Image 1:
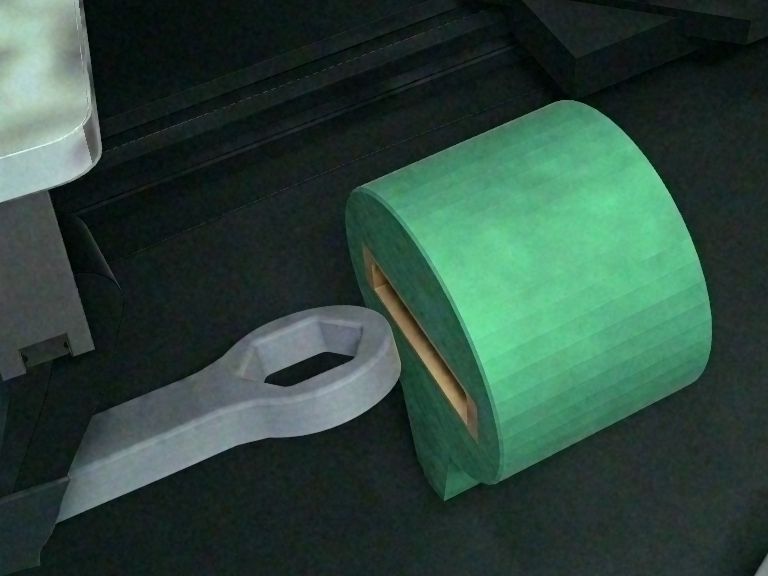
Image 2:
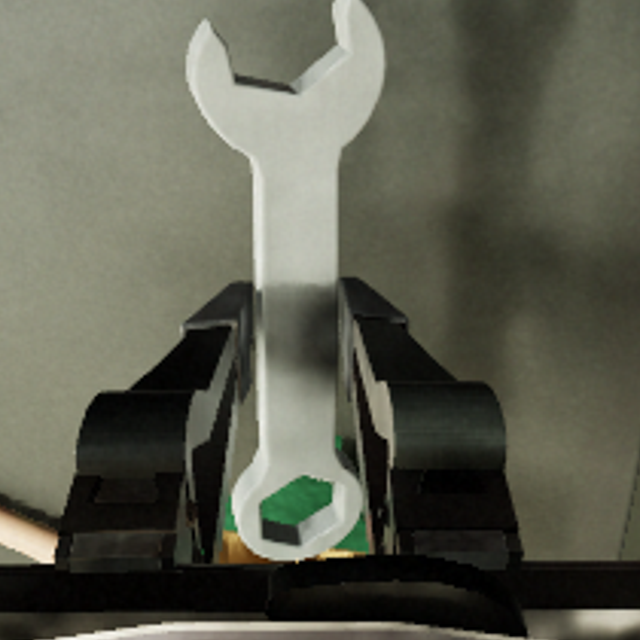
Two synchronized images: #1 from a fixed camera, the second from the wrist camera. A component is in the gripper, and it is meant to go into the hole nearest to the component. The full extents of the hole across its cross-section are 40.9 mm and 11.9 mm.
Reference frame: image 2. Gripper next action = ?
Turn the component 27.7 degrees clockwise, as seen from its tail end. Move the component 4.7 mm left. Then guide it straight in.
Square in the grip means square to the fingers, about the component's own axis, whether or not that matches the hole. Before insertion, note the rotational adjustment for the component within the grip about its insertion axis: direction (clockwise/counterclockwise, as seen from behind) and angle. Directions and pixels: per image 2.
Clockwise, 15.1°
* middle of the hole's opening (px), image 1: [417, 338]
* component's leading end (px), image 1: [388, 332]
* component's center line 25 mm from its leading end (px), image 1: [280, 379]
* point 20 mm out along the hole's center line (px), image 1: [331, 378]
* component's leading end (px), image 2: [299, 549]
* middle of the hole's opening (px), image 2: [284, 558]
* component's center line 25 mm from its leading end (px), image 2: [299, 485]
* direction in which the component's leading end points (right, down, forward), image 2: [0.01, 0.90, 0.44]
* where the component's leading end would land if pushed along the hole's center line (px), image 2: [300, 559]
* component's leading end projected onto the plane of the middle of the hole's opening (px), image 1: [406, 323]
